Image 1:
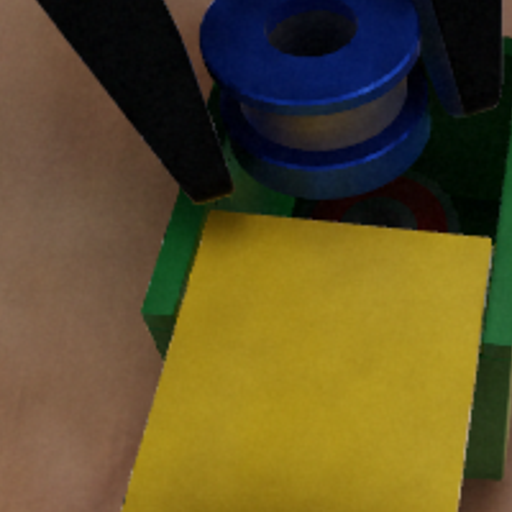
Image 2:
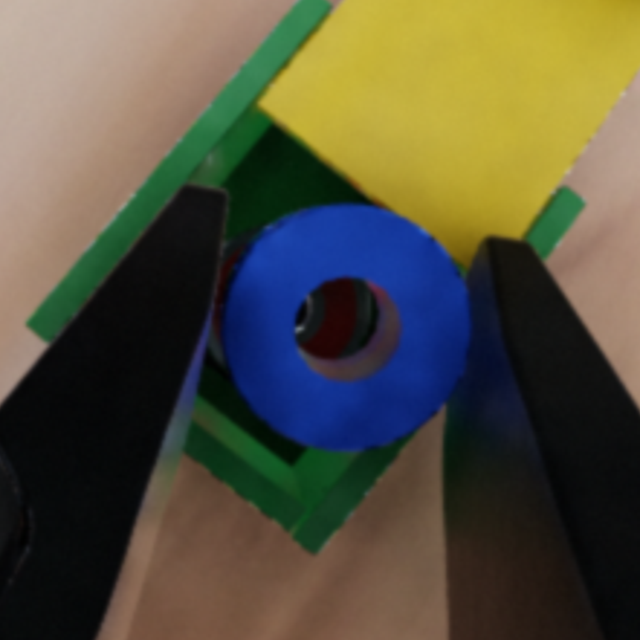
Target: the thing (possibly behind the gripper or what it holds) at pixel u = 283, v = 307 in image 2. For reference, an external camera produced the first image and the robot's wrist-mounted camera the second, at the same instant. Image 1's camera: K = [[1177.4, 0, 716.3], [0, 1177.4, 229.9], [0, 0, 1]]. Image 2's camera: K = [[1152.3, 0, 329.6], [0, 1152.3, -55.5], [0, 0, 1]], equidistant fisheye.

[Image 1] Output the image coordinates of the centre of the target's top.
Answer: [378, 227]
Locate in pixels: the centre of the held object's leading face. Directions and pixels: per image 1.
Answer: [332, 125]
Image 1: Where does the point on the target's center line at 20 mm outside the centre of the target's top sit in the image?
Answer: [367, 124]
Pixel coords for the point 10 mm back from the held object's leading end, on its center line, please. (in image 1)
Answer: [317, 56]
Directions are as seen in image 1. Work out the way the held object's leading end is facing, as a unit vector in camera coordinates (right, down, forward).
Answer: [-0.12, 0.60, 0.79]
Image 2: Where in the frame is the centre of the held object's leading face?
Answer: [332, 314]
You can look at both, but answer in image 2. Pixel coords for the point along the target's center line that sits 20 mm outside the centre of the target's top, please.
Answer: [293, 305]
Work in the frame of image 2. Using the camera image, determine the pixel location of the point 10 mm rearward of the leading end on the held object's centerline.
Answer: [343, 324]
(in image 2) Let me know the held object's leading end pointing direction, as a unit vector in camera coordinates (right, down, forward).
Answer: [-0.09, 0.23, 0.97]
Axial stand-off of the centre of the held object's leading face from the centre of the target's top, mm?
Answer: 21.1 mm
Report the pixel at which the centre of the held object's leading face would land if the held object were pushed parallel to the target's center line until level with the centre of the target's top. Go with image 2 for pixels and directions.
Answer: [315, 314]
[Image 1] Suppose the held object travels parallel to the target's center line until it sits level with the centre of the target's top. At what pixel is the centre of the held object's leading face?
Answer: [348, 235]
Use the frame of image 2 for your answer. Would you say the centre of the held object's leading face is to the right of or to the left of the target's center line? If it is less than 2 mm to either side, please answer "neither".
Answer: Right
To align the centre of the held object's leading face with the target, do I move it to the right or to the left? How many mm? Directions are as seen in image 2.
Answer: Left, 3.4 mm
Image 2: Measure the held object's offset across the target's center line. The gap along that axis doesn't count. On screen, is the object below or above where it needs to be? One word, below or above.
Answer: below
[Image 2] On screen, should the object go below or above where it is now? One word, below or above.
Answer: above
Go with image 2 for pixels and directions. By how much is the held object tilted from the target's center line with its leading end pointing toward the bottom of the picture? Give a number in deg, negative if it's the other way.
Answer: -5
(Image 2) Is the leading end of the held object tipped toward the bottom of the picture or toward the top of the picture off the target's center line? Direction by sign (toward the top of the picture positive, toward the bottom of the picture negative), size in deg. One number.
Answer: +5
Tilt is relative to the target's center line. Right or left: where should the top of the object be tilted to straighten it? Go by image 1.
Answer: right
